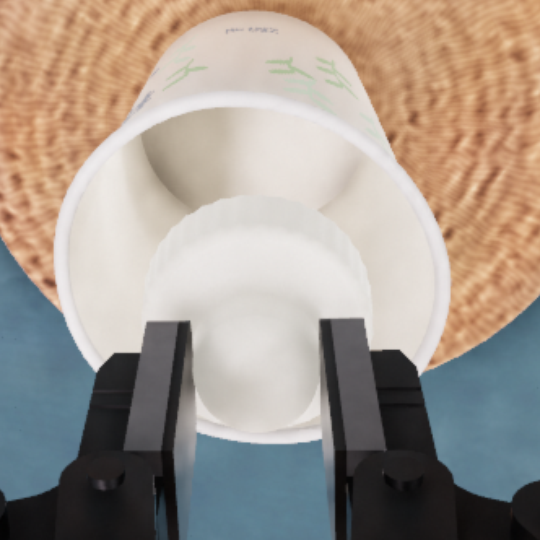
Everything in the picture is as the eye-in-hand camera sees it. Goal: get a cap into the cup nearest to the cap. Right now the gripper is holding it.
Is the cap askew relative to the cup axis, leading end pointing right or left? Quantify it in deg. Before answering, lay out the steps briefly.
Leading end at (256, 297)
30 mm back along its center line: (255, 385)
If it were straight, that would be at (252, 394)
The difference has a component of 2.7 px right
At about 6.63 px/mm, that's 2.7 / 6.63 = 0.4 mm
Its tail end leans asin(0.4 / 30) = 1° that way, so its leading end points left
Answer: Left, 1 deg

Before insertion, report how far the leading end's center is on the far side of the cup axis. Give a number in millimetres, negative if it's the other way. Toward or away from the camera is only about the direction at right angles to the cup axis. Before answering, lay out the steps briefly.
Leading end at (256, 297), cup at (251, 280)
Gap along the axis ≈ 14.2 mm
Pushed straight in, it lands at (257, 259)
Its miss has a component of 22.0 px towards the camera
Scale that way ≈ 4.83 px/mm
Offset = 22.0 / 4.83 = 4.6 mm
Answer: -4.6

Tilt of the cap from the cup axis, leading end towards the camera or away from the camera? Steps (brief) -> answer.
Leading end at (256, 297)
30 mm back along its center line: (255, 385)
If it were straight, that would be at (252, 394)
The difference has a component of 9.6 px towards the camera
At about 5.58 px/mm, that's 9.6 / 5.58 = 1.7 mm
Its tail end leans asin(1.7 / 30) = 3° that way, so its leading end points away from the camera
Answer: Away
